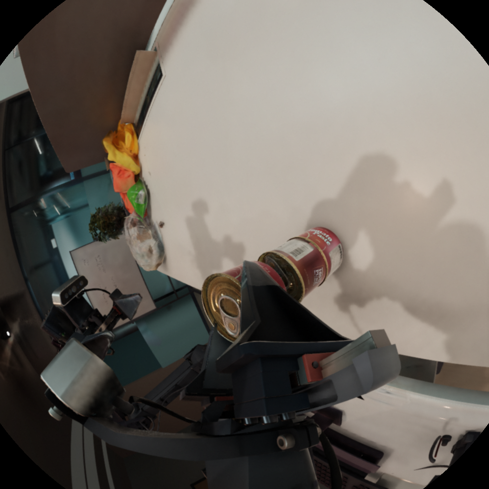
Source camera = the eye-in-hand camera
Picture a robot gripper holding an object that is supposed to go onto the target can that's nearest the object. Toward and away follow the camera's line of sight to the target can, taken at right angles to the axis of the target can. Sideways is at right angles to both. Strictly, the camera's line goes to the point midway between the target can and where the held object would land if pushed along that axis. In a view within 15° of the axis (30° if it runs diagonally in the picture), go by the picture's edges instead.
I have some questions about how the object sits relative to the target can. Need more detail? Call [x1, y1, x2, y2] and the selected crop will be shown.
[190, 240, 340, 390]
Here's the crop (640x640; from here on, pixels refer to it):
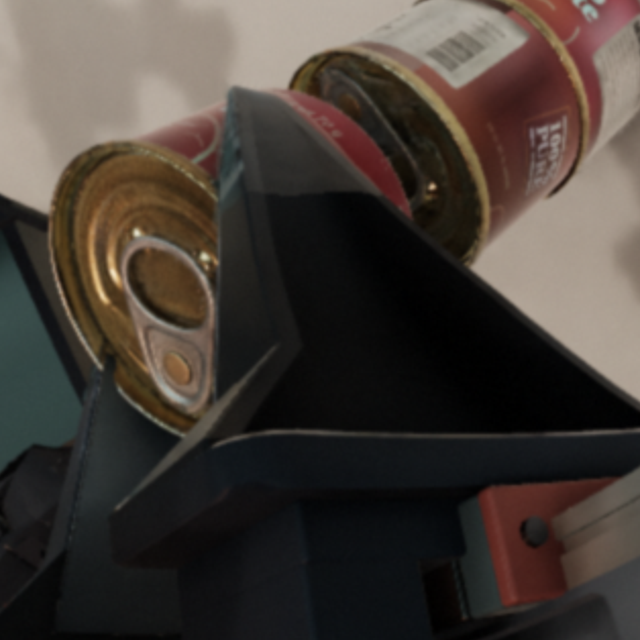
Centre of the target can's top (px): [374, 175]
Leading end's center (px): [302, 219]
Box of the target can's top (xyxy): [282, 49, 482, 290]
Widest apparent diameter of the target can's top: 267 px
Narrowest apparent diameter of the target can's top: 160 px
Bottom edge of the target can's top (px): [448, 286]
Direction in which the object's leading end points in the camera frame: [0.65, -0.20, 0.73]
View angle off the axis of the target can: 54°
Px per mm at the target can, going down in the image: 4.9
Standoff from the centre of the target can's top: 20 mm
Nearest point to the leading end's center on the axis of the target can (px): [303, 222]
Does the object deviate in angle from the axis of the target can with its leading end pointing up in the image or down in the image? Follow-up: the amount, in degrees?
Down, 1°
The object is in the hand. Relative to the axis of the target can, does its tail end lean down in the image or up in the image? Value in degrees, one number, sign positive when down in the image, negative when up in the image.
-1
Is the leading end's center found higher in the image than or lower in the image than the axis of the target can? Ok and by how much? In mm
0 mm
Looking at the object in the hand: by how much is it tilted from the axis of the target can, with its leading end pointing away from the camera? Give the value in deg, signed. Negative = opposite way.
+16
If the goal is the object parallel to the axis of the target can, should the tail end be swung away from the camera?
Yes
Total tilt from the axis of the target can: 16°
